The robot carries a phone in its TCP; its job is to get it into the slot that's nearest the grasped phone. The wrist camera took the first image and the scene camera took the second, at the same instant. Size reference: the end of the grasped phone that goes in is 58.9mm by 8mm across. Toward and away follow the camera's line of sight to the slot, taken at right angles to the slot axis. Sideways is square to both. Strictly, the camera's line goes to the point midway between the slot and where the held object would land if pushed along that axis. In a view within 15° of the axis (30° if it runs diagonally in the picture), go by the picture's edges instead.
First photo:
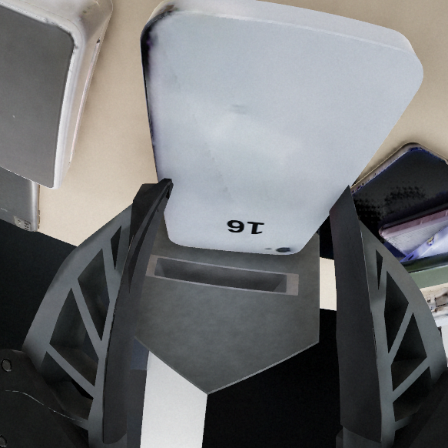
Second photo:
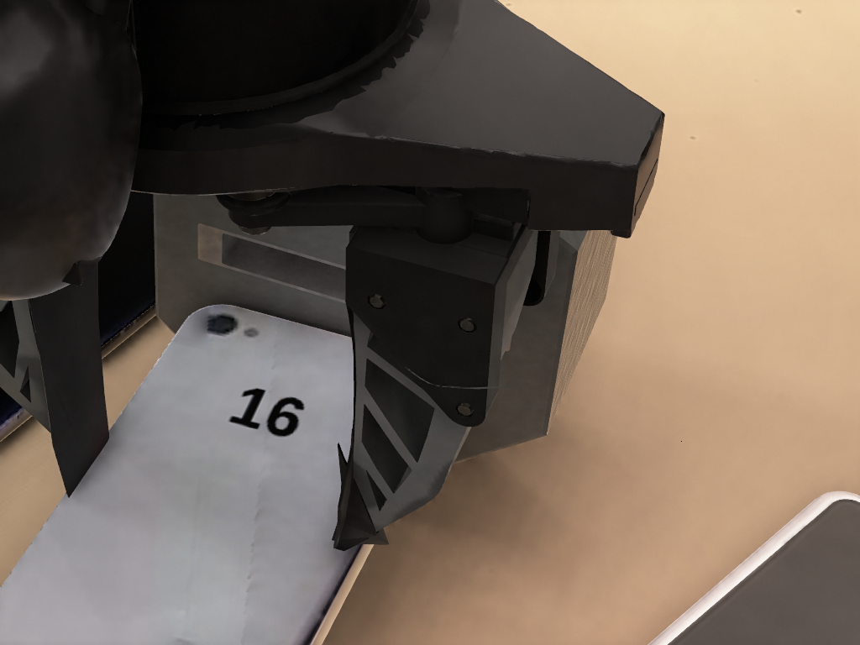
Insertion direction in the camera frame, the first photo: [-0.13, 0.57, 0.81]
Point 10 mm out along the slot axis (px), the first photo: [222, 270]
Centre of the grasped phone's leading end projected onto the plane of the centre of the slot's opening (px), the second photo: [331, 335]
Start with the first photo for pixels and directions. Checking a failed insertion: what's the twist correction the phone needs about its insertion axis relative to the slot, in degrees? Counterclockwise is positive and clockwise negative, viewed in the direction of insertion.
-3°
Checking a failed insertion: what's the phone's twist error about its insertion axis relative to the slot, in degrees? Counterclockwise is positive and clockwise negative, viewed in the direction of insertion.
3°
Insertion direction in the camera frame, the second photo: [0.33, -0.63, 0.70]
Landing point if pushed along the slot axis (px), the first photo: [233, 245]
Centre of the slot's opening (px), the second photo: [352, 287]
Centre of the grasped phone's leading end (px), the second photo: [327, 342]
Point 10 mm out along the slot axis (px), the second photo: [335, 317]
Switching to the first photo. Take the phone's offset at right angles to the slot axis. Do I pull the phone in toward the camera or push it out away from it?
Pull it in toward the camera, 16.1 mm.
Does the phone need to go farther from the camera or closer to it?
Closer to the camera, by 16.1 mm.
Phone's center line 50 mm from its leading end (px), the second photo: [232, 501]
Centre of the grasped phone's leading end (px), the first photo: [234, 243]
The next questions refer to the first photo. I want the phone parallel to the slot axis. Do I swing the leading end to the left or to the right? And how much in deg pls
Right, 1 deg
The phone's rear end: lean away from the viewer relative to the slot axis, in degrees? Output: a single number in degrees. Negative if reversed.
0
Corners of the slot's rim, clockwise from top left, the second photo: [222, 232], [488, 311], [484, 342], [221, 263]
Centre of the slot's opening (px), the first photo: [221, 276]
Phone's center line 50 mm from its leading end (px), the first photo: [249, 188]
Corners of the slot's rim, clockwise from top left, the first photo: [157, 257], [286, 274], [286, 292], [153, 275]
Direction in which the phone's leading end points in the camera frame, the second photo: [0.34, -0.62, 0.71]
